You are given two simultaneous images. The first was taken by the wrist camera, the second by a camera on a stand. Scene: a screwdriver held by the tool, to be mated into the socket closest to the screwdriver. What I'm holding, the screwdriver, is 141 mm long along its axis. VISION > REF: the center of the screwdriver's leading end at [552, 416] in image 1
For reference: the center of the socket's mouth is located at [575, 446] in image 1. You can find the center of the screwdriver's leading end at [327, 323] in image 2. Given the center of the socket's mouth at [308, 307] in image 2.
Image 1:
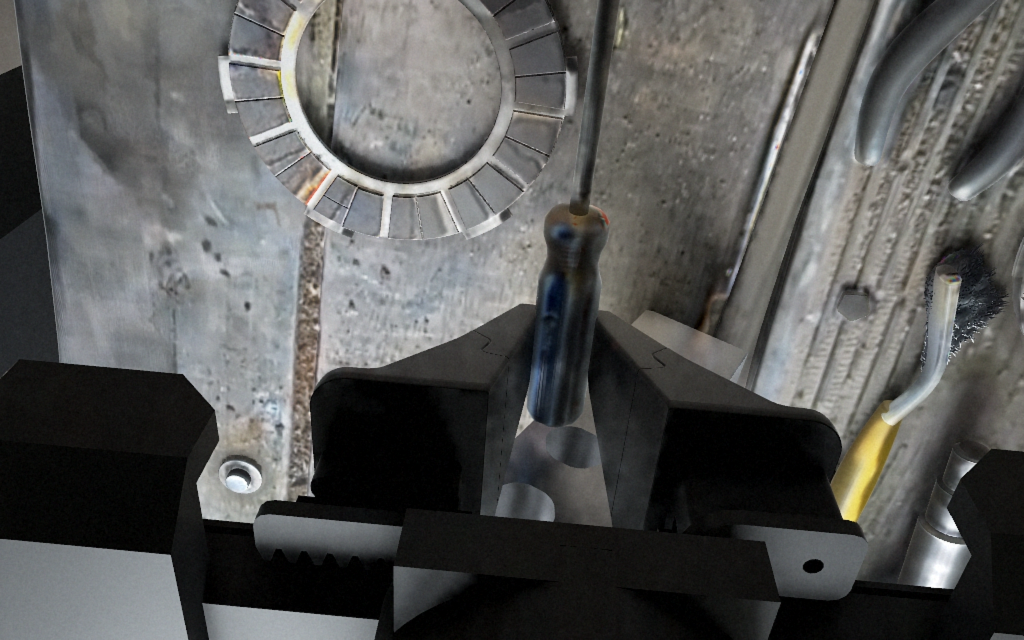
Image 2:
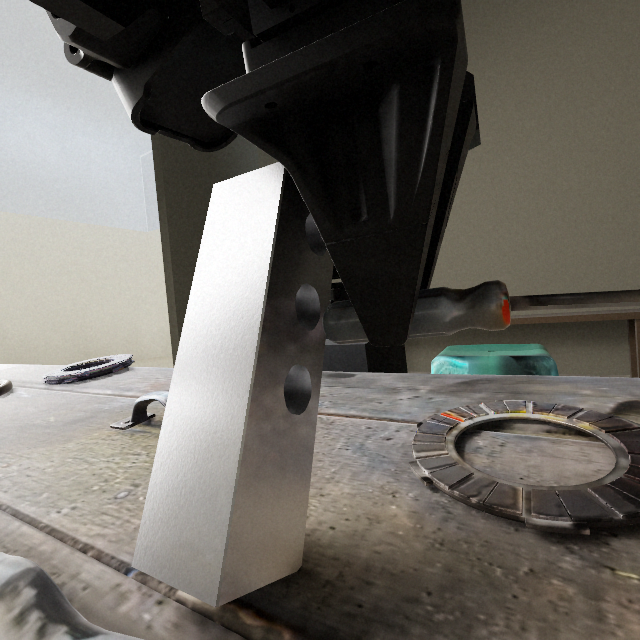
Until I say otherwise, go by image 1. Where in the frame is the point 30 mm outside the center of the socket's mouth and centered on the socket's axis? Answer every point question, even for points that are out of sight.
[603, 347]

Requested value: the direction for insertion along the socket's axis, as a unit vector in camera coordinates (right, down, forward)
[-0.18, 0.84, 0.51]

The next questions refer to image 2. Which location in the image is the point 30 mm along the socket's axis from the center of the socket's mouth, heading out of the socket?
[393, 299]

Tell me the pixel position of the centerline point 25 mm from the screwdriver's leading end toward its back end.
[397, 317]

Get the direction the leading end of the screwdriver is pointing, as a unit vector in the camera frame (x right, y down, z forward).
[-0.90, 0.08, 0.43]

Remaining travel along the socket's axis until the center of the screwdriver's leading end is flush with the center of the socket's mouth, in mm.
2.7 mm

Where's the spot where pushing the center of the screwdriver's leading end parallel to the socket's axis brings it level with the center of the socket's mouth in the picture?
[320, 323]

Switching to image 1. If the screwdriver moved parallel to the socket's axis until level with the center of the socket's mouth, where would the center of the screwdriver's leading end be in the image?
[550, 424]

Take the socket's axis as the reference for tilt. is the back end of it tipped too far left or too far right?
left

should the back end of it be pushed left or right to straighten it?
right

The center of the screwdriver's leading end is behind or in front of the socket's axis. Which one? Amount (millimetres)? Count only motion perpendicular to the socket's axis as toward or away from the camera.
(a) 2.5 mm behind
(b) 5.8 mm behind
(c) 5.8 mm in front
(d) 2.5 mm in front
b

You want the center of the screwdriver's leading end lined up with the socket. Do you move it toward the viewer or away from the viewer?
toward
